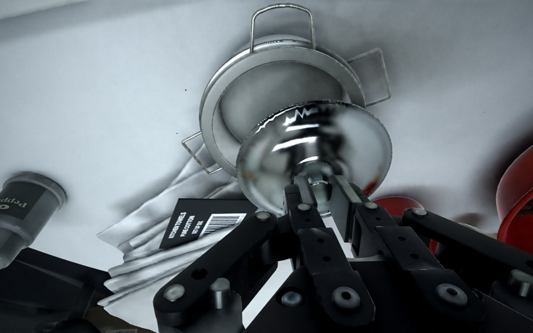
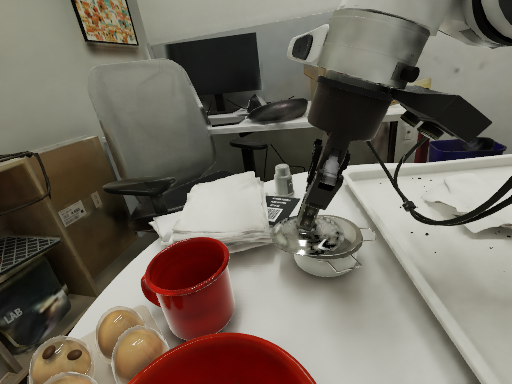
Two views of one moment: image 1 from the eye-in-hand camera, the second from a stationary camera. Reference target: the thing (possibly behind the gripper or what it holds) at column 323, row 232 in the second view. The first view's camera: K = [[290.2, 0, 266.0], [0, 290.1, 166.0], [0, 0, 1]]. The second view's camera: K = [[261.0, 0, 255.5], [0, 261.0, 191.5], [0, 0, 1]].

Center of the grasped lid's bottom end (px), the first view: (313, 169)
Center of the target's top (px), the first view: (283, 131)
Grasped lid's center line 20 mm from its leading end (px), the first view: (318, 192)
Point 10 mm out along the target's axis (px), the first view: (285, 140)
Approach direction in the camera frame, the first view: [-0.04, -0.65, 0.76]
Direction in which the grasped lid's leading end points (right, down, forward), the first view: [-0.04, -0.64, 0.77]
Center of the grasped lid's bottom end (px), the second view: (306, 232)
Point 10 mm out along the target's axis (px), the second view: (323, 226)
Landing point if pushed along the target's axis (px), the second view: (307, 239)
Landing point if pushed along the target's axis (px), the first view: (310, 158)

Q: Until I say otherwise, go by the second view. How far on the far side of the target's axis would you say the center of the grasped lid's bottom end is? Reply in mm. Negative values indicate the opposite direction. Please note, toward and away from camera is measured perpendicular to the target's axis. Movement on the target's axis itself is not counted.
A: -17.5

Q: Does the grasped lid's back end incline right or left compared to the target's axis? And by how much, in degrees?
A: Right, 1 degree

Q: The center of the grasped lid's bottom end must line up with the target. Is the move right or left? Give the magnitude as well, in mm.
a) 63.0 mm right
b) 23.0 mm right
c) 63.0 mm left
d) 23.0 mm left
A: b

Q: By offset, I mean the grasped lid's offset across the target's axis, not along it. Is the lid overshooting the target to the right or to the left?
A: left

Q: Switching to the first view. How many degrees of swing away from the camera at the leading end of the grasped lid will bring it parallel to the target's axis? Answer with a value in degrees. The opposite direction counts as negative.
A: -1

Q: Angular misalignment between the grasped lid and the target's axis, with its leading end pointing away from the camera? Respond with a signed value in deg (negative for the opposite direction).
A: 1

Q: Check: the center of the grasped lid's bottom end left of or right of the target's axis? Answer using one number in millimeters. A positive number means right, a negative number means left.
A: 12.8

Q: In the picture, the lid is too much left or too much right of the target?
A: Too much right
